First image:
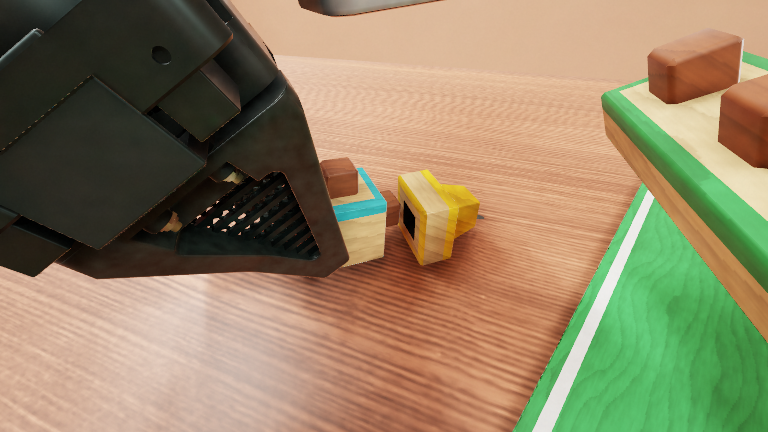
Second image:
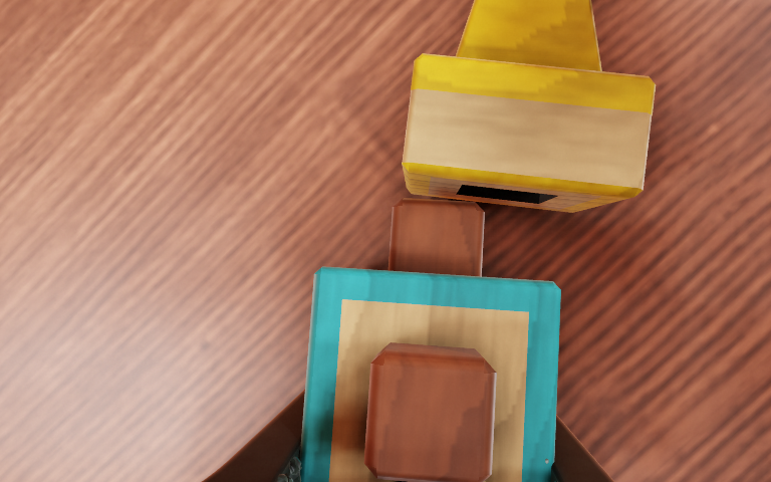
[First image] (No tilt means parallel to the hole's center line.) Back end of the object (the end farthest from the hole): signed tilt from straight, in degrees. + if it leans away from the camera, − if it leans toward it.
-5°
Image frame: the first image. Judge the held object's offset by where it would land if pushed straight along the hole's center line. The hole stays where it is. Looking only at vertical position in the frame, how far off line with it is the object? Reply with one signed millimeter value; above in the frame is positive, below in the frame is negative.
+8 mm
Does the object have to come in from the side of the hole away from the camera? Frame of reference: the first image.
Yes
